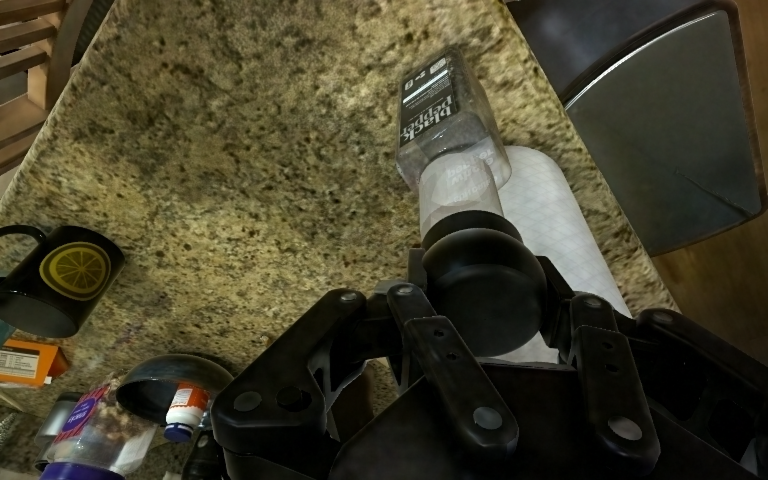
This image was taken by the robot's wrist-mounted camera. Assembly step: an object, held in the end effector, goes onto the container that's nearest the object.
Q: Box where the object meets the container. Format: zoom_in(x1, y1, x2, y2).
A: zoom_in(320, 160, 570, 410)
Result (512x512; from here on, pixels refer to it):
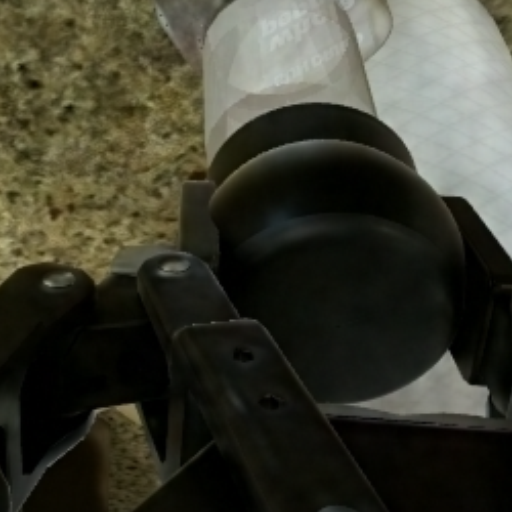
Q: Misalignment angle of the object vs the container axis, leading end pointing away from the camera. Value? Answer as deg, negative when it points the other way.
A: 12
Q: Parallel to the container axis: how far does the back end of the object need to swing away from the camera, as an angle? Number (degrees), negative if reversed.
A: 12
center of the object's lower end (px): [308, 195]
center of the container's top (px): [292, 150]
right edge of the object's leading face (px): [417, 179]
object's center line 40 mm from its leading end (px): [330, 315]
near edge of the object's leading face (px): [294, 103]
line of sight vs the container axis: 43 degrees
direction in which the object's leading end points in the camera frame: [0.09, -0.52, 0.85]
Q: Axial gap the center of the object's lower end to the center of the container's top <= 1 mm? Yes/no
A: no
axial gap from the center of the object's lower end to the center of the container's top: 14.7 mm
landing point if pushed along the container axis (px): [301, 151]
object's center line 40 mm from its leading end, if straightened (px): [332, 345]
